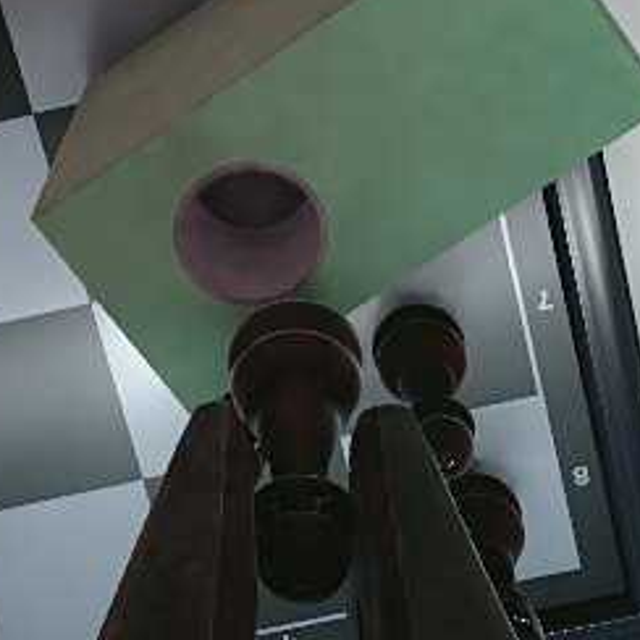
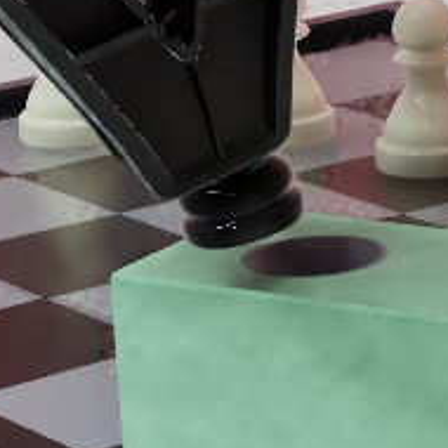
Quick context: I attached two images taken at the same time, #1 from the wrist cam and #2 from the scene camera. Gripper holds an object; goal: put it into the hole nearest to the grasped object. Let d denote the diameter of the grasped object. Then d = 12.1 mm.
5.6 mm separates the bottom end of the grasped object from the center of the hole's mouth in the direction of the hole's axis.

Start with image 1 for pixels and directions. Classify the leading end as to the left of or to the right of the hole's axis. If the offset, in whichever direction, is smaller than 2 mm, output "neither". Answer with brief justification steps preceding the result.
Leading end at [295, 348], hole at [251, 234]
Gap along the axis ≈ 5.6 mm
Pushed straight in, it lands at [293, 314]
Its miss has a component of 40.5 px to the right
Scale that way ≈ 10.53 px/mm
Offset = 40.5 / 10.53 = 3.8 mm
So: Right
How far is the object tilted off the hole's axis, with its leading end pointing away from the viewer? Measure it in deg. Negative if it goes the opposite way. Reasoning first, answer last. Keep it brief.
If it were straight, the object would be seen about 33° from end-on
It's seen about 45° from end-on
Its rear end leans 45 - 33 = 12° away from the viewer, so its leading end points toward the viewer
So: -12
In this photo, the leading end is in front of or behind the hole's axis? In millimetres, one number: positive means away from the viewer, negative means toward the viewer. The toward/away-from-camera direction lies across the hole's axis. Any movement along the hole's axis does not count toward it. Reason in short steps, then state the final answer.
Image 1: leading end at [295, 348], hole at [251, 234]
Image 2: leading end at [247, 225], hole at [314, 256]
Let g be the gap along the axis, d the offset away from image 1's camera, and s the offset to the right in image 1
s ≈ 3.8 mm
In image 1 it looks 9.8 mm out along the axis: 0.47 g + 0.88 d - 0.03 s = 9.8
In image 2 it looks 3.5 mm out along the axis: 0.96 g - 0.1 d - 0.26 s = 3.5
Solving: g = 5.5 mm, d = 8.3 mm
So: 8.3
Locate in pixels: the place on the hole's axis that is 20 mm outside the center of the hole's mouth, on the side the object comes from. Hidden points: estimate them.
[249, 361]
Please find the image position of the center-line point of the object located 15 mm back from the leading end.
[300, 496]
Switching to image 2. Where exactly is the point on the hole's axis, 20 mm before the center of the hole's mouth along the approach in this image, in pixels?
[301, 61]
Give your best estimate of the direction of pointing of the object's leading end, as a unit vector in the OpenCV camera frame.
[0.28, 0.90, 0.32]
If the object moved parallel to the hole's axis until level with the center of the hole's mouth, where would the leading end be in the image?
[250, 279]
